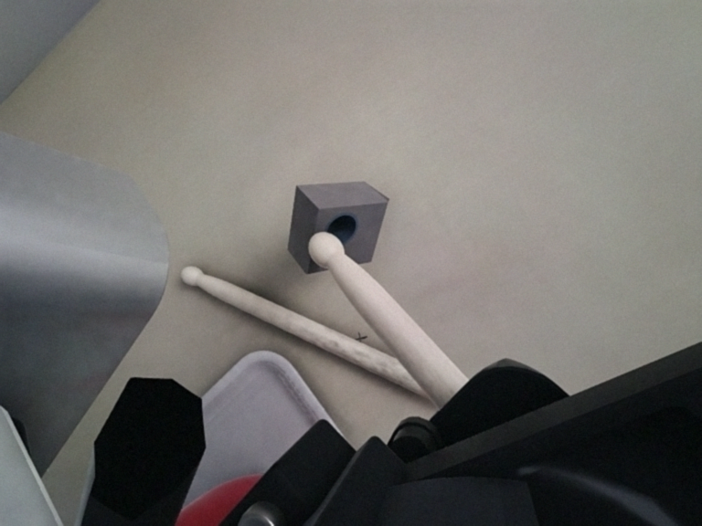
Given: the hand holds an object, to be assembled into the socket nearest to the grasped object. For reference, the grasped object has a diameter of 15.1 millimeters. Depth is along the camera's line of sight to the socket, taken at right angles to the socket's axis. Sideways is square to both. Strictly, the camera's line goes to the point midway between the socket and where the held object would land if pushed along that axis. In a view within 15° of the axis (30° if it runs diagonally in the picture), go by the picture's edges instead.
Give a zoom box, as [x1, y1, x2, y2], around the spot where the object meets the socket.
[260, 190, 410, 340]
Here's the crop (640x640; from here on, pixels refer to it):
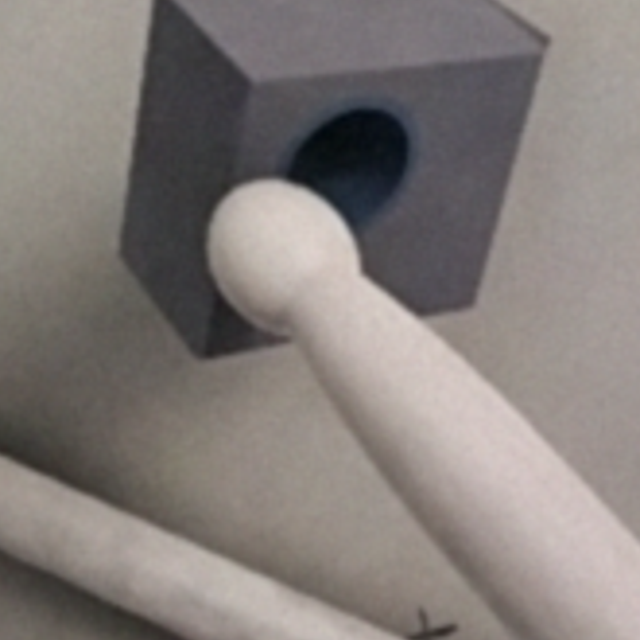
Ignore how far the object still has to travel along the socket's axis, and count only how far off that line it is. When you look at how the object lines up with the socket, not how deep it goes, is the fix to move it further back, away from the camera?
Yes
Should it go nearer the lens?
No
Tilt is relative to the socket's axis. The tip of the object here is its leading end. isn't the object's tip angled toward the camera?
yes
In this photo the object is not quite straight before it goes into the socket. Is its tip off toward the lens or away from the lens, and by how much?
Toward the lens, 7°
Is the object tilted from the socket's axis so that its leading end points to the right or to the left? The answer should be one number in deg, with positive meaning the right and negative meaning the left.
0
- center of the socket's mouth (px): (347, 171)
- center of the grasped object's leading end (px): (236, 204)
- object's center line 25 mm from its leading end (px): (361, 346)
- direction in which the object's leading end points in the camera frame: [-0.57, -0.62, 0.54]
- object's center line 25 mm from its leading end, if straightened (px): (348, 334)
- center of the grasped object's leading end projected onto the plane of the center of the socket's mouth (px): (224, 190)
